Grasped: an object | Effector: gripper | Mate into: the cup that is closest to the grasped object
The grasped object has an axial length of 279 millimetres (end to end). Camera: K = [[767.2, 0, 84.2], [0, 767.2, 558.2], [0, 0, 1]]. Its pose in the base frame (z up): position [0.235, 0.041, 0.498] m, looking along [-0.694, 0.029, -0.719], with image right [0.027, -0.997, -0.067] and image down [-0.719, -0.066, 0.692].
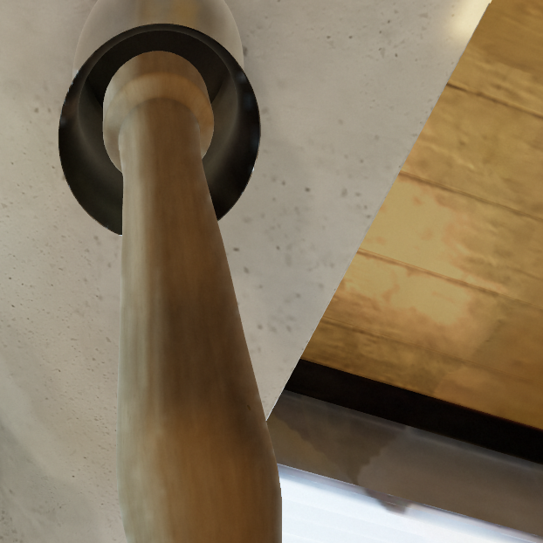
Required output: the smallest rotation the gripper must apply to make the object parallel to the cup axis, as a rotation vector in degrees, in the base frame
[-4, 12, 0]

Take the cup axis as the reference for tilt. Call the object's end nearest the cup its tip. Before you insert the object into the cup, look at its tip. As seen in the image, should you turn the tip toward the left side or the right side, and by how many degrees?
The right side, 4 degrees

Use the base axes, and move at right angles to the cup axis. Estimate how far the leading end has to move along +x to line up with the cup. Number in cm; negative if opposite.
-1.49

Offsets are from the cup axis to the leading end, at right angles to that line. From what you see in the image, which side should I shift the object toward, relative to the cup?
The right

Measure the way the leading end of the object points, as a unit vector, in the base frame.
[0.20, 0.07, -0.98]

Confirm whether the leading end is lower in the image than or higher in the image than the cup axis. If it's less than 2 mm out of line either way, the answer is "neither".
Higher

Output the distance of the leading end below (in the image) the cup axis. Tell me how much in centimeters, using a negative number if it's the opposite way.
-1.50

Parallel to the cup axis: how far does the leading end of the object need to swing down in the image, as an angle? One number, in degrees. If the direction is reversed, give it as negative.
12

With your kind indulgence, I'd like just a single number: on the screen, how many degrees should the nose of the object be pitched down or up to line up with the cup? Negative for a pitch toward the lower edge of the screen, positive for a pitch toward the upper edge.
-12°
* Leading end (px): (155,106)
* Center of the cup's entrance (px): (158,142)
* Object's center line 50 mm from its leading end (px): (162,178)
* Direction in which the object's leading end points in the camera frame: [0.00, -0.82, 0.57]
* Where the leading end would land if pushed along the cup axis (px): (155,99)
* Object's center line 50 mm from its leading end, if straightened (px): (154,146)
